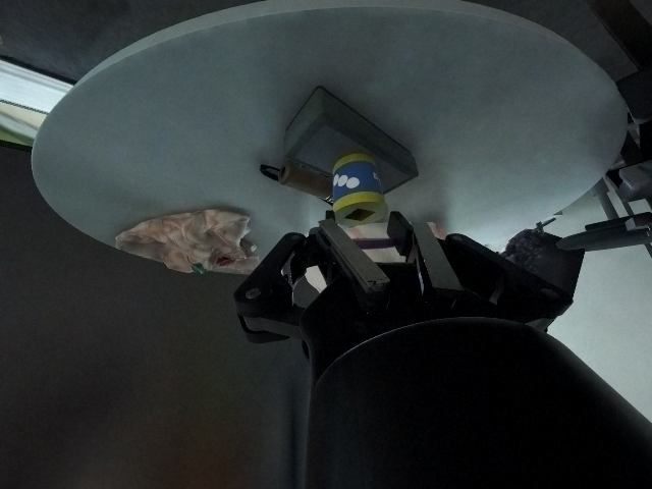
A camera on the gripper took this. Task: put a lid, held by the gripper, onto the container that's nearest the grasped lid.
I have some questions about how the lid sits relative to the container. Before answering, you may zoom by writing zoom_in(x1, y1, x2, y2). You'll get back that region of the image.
zoom_in(310, 160, 420, 270)
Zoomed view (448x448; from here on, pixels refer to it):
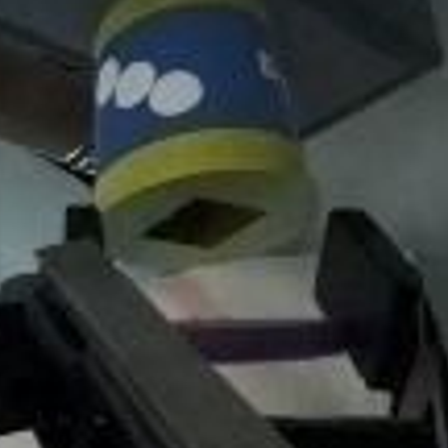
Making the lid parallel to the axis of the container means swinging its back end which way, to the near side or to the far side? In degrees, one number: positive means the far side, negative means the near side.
-18.9
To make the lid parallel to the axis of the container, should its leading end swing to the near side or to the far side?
far side
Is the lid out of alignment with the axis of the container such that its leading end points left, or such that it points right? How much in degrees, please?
right, 5.4°
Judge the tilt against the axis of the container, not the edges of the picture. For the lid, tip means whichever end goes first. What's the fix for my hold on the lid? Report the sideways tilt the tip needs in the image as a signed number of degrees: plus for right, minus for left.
-5.4°
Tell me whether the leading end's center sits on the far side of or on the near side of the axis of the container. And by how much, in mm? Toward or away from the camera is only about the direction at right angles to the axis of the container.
near side, 1.5 mm
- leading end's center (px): (216, 323)
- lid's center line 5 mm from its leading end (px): (217, 348)
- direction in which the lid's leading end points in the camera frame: [-0.04, -1.00, -0.05]
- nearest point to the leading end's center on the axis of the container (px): (215, 325)
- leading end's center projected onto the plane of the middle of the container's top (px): (204, 223)
